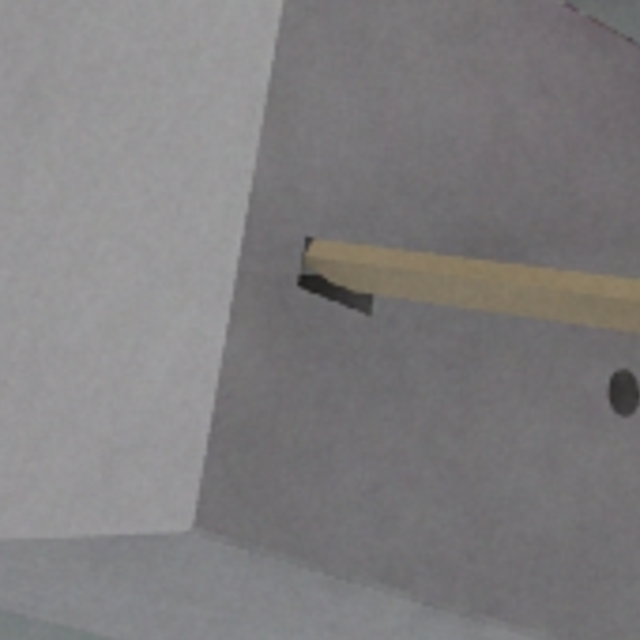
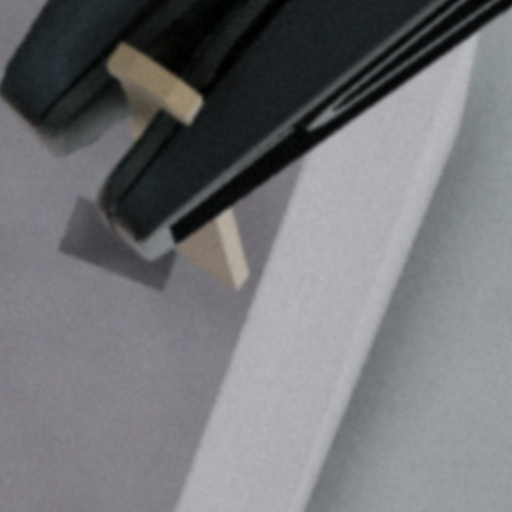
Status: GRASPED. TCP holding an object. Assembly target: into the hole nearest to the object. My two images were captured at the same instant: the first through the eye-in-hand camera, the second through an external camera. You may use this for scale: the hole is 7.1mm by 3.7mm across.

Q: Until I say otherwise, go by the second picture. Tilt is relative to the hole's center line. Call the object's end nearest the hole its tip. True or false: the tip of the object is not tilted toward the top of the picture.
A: True

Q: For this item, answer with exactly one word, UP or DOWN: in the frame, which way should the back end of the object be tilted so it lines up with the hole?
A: DOWN

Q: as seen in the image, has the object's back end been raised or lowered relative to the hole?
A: it's been raised.

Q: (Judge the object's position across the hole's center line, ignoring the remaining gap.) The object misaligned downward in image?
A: Yes

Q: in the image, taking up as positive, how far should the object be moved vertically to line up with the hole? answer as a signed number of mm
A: +0.7 mm

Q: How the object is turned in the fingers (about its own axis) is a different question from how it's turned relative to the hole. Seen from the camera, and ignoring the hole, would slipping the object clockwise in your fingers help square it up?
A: Yes

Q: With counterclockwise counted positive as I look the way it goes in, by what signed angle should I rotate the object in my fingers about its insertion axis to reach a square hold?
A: -8.6°

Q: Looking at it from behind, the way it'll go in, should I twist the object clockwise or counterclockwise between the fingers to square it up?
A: clockwise

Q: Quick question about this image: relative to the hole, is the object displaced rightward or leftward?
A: It's displaced rightward.

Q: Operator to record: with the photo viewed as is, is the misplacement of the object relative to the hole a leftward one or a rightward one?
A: Rightward

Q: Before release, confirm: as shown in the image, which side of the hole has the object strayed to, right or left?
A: Right

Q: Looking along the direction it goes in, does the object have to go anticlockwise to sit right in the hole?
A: Yes

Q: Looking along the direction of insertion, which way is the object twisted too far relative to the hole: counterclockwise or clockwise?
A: clockwise

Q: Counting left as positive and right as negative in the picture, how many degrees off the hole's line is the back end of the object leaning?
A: -9.3°
